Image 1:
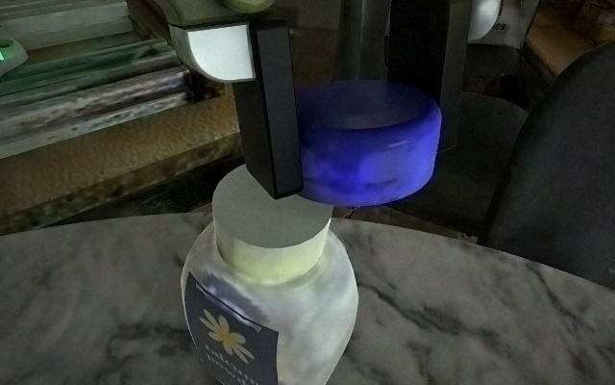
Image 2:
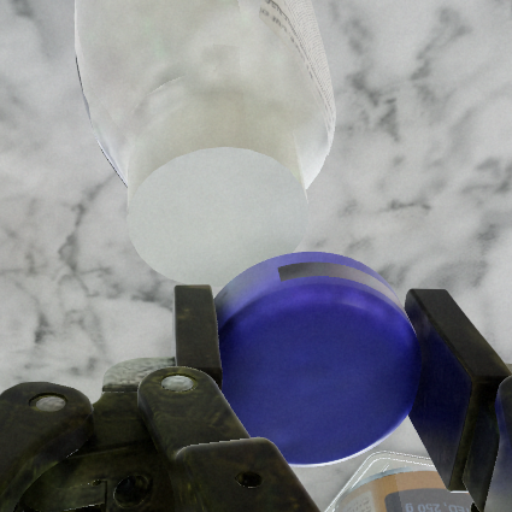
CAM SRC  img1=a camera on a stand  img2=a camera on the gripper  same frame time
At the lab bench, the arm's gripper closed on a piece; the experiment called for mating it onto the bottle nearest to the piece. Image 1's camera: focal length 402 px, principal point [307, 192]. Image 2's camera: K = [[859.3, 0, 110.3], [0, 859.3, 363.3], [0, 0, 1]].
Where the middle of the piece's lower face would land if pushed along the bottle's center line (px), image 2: [289, 272]
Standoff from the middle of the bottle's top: 19.9 mm
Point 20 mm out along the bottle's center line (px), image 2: [222, 291]
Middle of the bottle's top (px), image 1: [273, 198]
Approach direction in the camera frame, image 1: [-0.09, 0.69, 0.72]
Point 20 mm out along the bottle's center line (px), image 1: [276, 147]
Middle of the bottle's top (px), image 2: [217, 222]
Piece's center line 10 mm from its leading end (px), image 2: [307, 367]
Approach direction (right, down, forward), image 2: [0.03, -0.75, 0.66]
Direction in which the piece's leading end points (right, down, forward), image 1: [0.05, 0.85, 0.53]
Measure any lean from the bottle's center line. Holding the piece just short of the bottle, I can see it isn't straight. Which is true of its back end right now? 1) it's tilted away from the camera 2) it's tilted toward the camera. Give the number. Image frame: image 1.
1
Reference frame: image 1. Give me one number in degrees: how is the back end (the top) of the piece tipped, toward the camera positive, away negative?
-14°
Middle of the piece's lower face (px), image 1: [354, 165]
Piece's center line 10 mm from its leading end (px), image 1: [354, 129]
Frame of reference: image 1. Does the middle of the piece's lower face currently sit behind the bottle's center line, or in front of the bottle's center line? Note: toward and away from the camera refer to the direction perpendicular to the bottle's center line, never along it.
In front
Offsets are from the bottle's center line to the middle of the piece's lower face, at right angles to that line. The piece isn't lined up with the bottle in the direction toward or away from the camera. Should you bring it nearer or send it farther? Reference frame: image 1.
Farther
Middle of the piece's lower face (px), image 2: [299, 340]
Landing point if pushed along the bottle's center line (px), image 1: [342, 215]
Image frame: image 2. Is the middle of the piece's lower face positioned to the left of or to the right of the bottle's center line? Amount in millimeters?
13.3 mm right
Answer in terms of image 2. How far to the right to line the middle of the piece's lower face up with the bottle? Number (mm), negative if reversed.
-13.3
